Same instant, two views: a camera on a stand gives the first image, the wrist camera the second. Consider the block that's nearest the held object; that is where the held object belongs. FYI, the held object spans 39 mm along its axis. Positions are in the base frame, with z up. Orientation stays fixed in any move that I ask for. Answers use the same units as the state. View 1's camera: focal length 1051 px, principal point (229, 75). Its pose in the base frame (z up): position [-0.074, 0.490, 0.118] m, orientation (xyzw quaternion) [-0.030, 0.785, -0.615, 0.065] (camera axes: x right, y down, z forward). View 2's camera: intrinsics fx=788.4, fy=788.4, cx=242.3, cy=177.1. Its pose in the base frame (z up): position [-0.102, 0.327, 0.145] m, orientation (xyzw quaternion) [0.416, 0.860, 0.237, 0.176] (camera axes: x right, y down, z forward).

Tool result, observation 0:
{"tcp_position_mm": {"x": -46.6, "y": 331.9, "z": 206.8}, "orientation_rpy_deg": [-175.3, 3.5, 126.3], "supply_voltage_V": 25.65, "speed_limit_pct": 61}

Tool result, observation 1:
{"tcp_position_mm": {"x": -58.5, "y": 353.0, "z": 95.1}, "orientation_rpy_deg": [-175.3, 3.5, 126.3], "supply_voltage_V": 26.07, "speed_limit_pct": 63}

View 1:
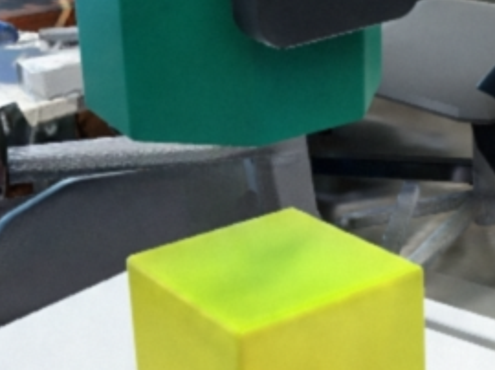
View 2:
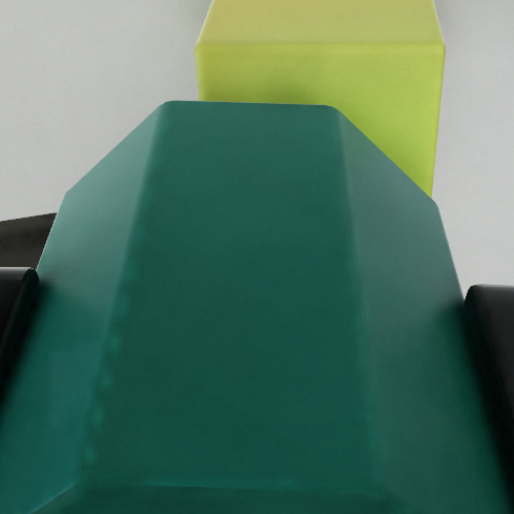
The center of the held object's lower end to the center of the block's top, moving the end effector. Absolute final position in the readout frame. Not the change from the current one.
{"x": -62.2, "y": 358.1, "z": 73.4}
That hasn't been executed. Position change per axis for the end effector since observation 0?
{"x": -11.9, "y": 21.1, "z": -111.7}
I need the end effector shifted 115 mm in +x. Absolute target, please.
{"x": 56.5, "y": 353.0, "z": 95.1}
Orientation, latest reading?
[-175.3, 3.5, 126.3]
